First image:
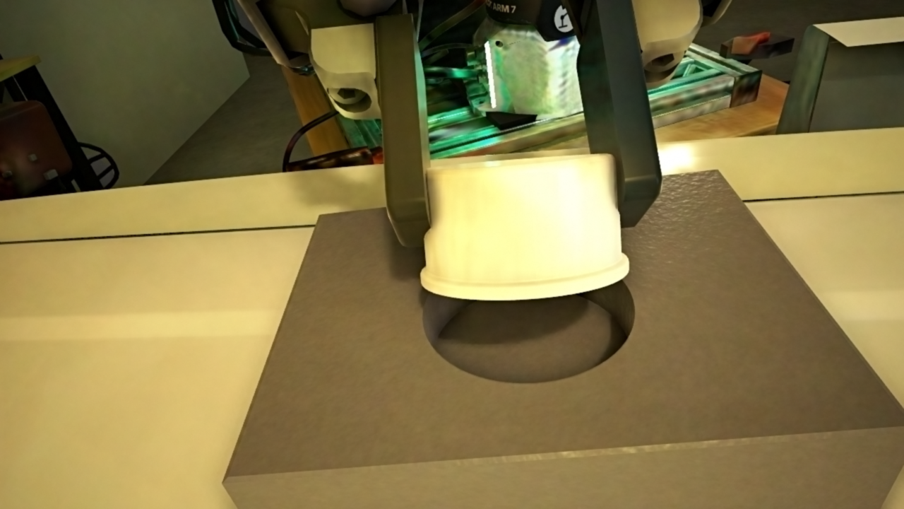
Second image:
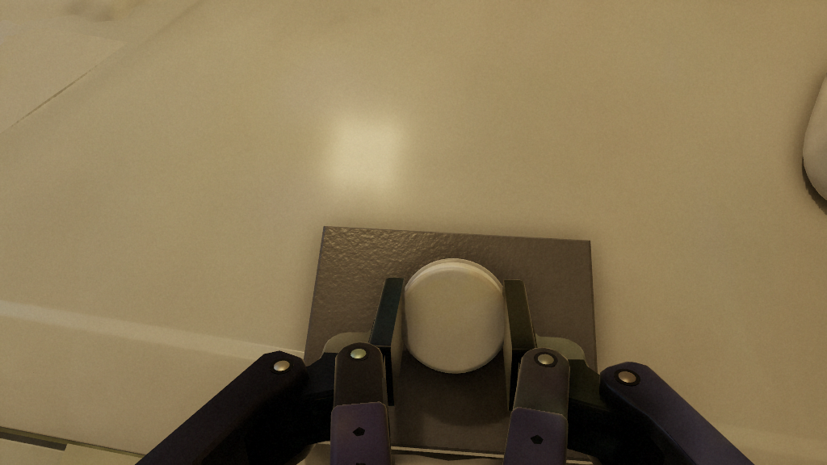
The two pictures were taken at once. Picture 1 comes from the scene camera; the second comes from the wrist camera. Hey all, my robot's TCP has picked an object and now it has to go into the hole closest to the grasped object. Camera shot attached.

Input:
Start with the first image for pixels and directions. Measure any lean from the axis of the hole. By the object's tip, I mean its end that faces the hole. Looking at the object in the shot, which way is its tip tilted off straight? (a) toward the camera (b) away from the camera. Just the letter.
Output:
a
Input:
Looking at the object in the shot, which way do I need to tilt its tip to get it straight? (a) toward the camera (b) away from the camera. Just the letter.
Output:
b
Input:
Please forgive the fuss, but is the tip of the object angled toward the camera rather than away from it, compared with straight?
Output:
Yes
